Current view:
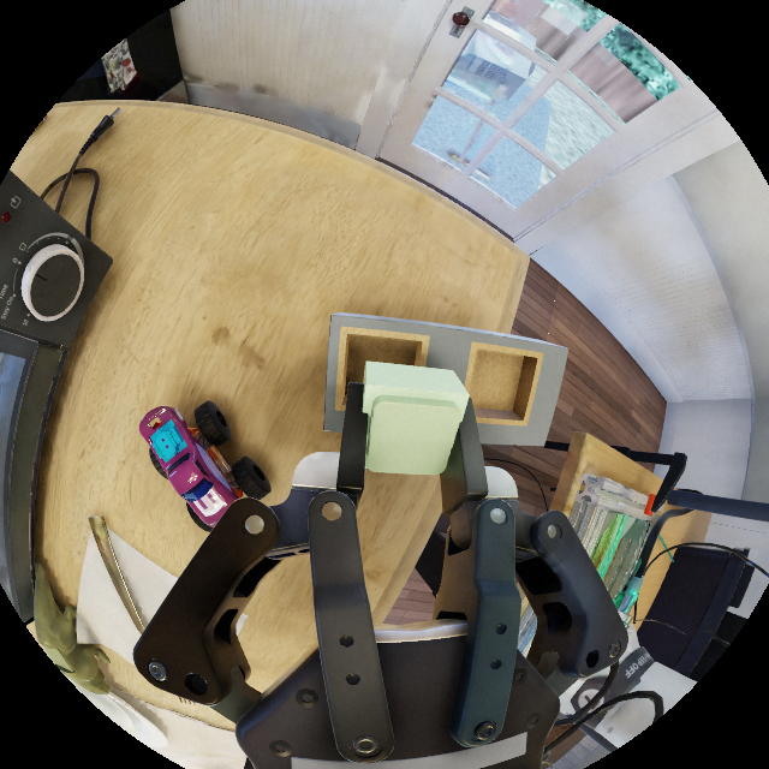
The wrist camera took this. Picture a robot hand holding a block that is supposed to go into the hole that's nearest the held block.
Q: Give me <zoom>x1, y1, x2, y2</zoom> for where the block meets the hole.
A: <zoom>280, 250, 500, 470</zoom>
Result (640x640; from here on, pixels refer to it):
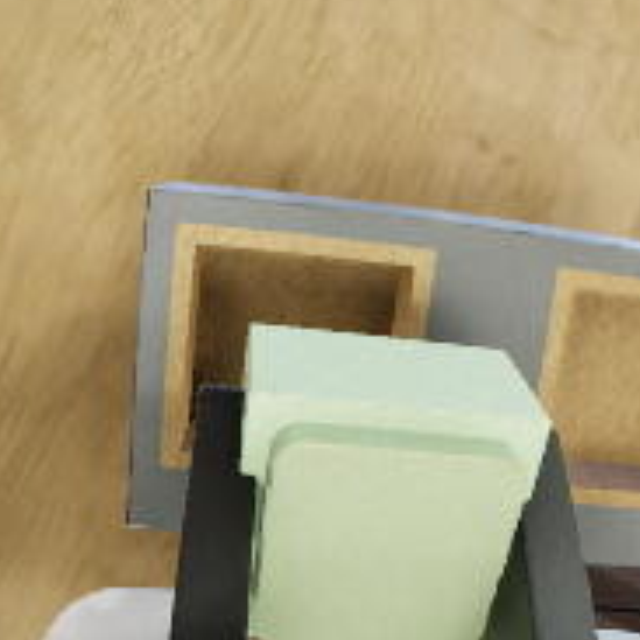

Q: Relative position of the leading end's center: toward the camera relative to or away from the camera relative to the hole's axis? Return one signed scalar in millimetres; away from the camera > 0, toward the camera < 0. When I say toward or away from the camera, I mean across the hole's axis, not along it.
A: 7.7

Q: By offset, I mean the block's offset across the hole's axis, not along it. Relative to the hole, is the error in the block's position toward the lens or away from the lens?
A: Away from the lens

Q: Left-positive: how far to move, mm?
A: 7.1 mm

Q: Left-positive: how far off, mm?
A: -7.1 mm

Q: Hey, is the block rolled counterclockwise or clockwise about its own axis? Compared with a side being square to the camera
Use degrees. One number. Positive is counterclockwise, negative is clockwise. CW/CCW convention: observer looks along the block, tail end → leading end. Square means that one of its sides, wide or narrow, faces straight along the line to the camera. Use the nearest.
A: -21

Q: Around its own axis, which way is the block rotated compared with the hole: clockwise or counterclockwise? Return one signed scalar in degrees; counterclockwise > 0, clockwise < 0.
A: -1

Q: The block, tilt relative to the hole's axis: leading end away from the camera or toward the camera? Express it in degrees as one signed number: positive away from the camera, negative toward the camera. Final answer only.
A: -10

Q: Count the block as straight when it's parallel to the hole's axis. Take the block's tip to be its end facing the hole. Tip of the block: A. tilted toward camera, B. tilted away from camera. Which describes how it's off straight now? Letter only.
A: A

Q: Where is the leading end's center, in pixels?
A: (360, 450)

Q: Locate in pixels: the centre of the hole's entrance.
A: (294, 361)

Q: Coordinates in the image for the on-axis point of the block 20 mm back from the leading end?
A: (381, 540)

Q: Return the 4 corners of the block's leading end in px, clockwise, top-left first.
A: (249, 322), (505, 350), (453, 556), (225, 540)

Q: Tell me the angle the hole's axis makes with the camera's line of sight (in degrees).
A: 14 deg

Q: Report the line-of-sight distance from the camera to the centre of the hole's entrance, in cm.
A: 12.9 cm

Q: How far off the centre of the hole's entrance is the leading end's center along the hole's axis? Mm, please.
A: Can't tell exactly when looking along the axis: roughly 15 to 29 mm. A look from the side would help.

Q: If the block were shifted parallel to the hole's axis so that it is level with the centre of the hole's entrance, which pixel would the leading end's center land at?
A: (348, 402)
